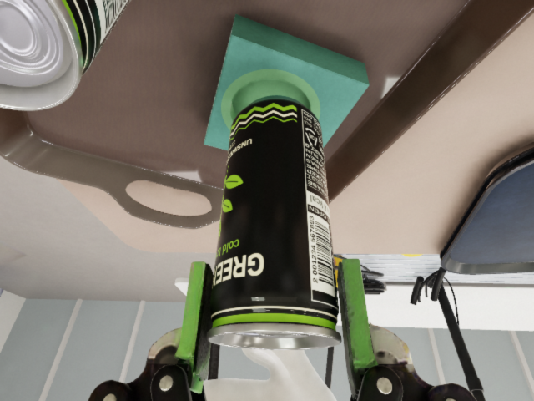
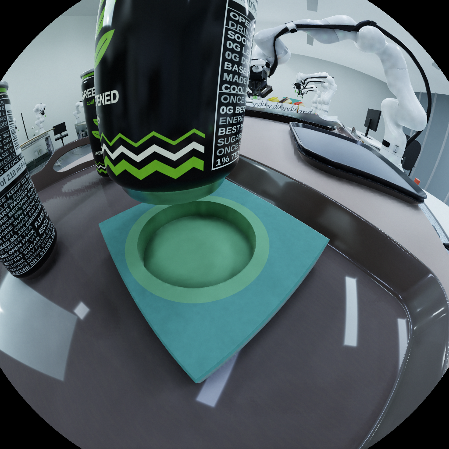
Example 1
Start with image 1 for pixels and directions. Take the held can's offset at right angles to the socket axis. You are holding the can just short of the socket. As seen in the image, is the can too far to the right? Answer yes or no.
Yes
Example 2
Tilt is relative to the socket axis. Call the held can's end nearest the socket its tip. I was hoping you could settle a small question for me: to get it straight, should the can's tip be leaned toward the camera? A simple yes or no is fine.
No
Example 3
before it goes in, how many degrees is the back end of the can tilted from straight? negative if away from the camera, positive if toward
-2.0°
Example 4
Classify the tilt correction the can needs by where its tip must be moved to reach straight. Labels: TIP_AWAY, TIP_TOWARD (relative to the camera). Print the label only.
TIP_AWAY
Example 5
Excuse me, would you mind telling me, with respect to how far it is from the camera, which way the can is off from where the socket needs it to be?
Too near the camera
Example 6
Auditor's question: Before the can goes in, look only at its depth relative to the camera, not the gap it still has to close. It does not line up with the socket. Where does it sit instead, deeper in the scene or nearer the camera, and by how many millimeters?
Nearer the camera, 13 mm
